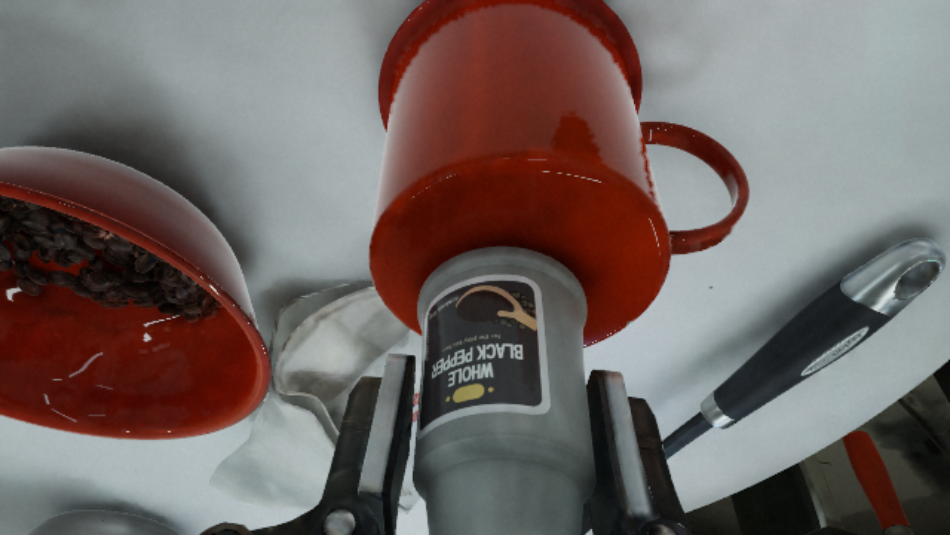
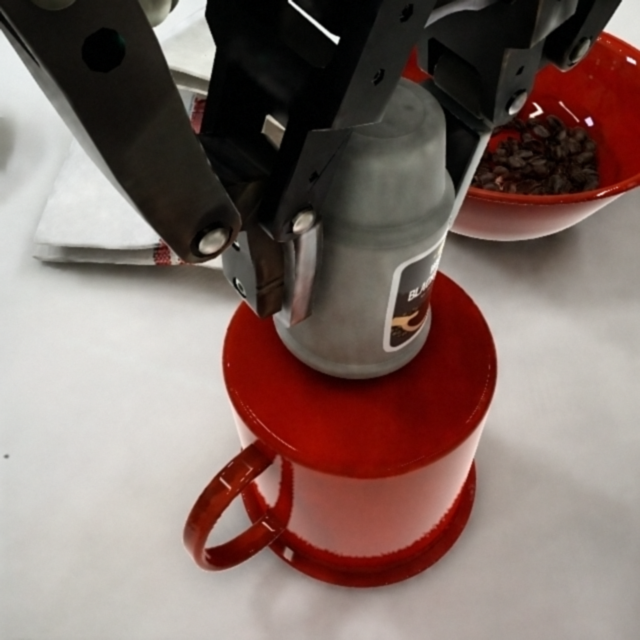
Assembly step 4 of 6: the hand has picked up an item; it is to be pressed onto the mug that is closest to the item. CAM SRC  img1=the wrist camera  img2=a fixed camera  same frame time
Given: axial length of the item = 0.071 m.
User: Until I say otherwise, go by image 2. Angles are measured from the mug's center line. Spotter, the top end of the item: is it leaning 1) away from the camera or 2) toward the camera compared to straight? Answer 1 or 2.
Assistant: 2

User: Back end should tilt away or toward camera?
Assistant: away

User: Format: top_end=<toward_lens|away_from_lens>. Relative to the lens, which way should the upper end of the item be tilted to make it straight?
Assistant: top_end=away_from_lens

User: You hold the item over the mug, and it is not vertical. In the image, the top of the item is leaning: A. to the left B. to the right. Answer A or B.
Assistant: B

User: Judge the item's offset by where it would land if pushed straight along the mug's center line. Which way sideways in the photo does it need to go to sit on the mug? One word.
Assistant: right

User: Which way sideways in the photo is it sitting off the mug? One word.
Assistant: left

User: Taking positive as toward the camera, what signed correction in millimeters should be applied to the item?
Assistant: +8.3 mm

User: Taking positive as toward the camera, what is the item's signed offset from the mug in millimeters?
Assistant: -8.3 mm
